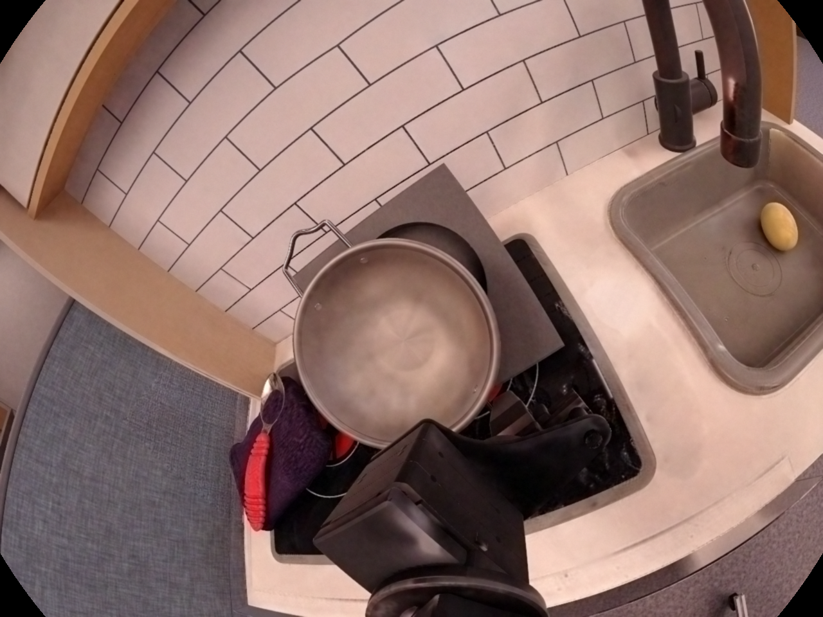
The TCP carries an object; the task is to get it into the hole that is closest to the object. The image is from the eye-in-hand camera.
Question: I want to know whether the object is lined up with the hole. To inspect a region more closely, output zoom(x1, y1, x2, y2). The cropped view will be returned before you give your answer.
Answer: zoom(250, 150, 640, 540)
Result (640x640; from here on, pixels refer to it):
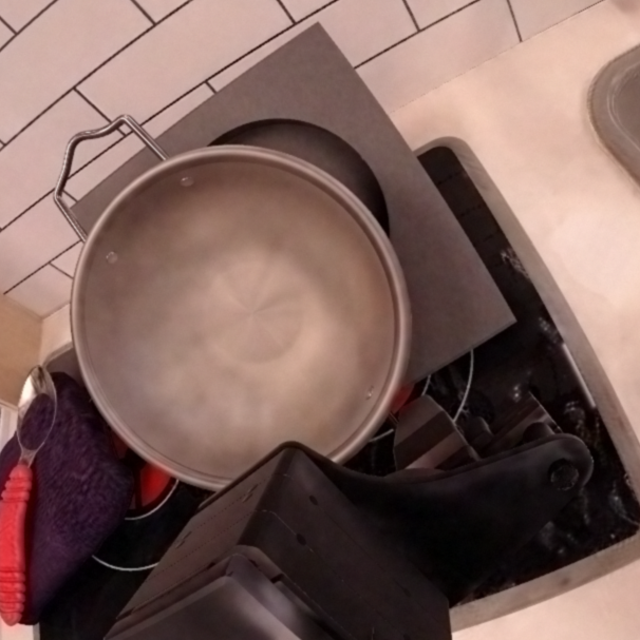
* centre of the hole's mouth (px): x=274, y=231
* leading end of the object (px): x=252, y=312
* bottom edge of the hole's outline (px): x=273, y=343
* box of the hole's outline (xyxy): [169, 119, 389, 343]
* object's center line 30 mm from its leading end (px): x=225, y=328
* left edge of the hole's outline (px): x=169, y=231
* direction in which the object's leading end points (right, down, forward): [0.22, -0.05, 0.97]
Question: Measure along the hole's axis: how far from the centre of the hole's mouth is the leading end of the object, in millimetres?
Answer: Hard to tell from nearly end-on: roughly 0 to 16 mm. A look from the side would help.
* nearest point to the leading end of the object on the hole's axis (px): x=266, y=231
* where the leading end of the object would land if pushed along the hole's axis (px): x=260, y=307
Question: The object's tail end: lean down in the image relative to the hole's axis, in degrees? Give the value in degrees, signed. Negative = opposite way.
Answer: -0.8
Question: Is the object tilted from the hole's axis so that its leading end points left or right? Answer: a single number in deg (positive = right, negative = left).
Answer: -1.3
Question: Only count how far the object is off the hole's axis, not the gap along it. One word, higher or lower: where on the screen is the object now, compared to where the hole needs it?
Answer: lower
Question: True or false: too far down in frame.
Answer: True
